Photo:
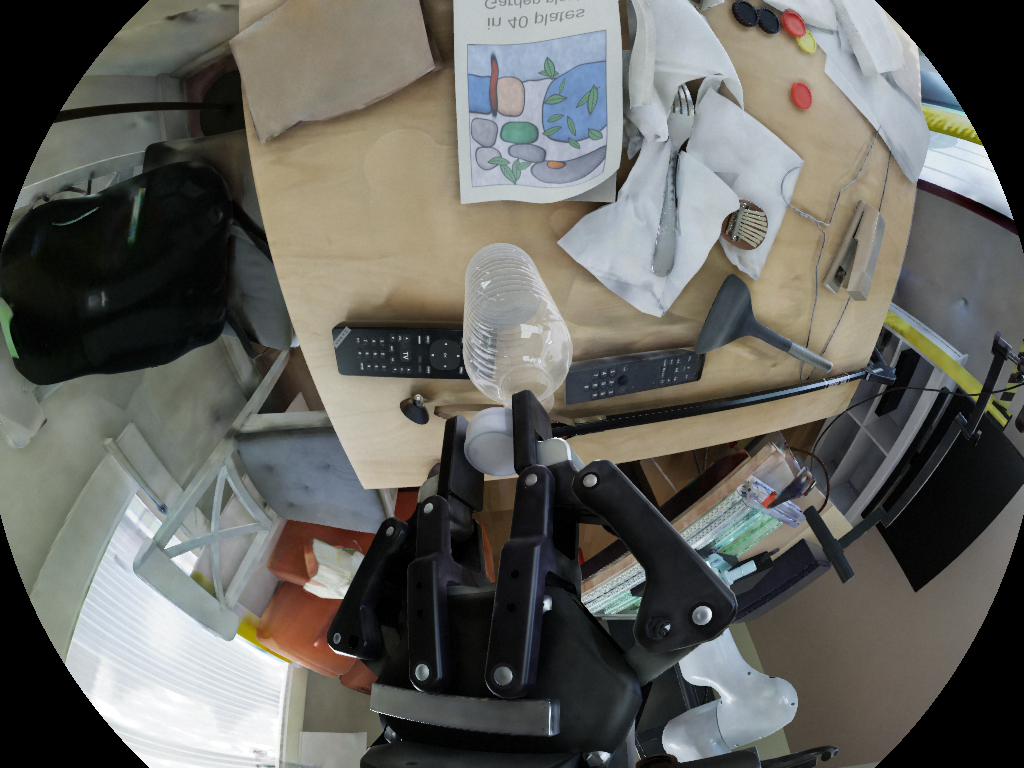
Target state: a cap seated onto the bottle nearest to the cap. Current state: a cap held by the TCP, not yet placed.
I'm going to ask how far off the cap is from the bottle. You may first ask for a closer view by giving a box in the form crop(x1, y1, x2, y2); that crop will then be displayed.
crop(380, 310, 570, 500)
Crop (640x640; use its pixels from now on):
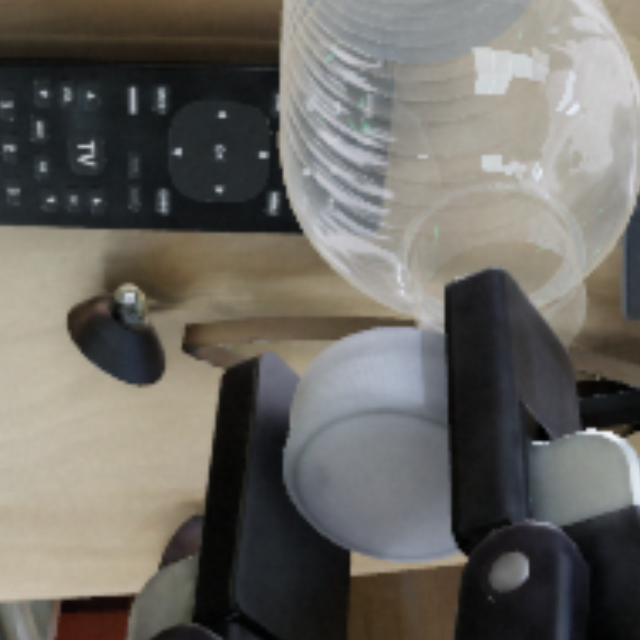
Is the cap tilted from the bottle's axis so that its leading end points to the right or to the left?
Right
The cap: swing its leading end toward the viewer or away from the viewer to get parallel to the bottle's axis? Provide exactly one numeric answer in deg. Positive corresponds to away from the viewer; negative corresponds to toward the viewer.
-4
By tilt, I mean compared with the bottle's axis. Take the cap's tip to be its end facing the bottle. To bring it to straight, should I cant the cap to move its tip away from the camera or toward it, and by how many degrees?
Tip toward the camera, 4°
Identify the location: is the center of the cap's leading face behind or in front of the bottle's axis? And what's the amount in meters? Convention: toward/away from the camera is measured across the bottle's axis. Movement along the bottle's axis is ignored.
0.0023 m in front
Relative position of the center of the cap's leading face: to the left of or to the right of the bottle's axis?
Left
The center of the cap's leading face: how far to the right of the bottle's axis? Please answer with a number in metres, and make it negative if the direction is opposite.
-0.0141
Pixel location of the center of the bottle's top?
(492, 269)
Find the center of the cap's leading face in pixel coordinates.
(408, 419)
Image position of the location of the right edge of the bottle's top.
(588, 253)
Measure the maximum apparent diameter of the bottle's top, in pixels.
192
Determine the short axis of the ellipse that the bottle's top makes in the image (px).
153
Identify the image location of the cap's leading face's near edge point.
(391, 325)
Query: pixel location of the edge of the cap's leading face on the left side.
(296, 423)
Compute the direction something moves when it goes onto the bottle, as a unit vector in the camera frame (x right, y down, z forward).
[-0.10, -0.57, 0.81]
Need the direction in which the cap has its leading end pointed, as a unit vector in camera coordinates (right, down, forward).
[0.10, -0.54, 0.84]
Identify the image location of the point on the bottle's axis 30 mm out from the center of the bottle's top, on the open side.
(523, 411)
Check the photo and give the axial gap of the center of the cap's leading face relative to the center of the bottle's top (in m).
0.0304
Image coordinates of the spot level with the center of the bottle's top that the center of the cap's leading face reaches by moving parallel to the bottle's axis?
(392, 272)
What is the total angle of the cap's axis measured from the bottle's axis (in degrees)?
11
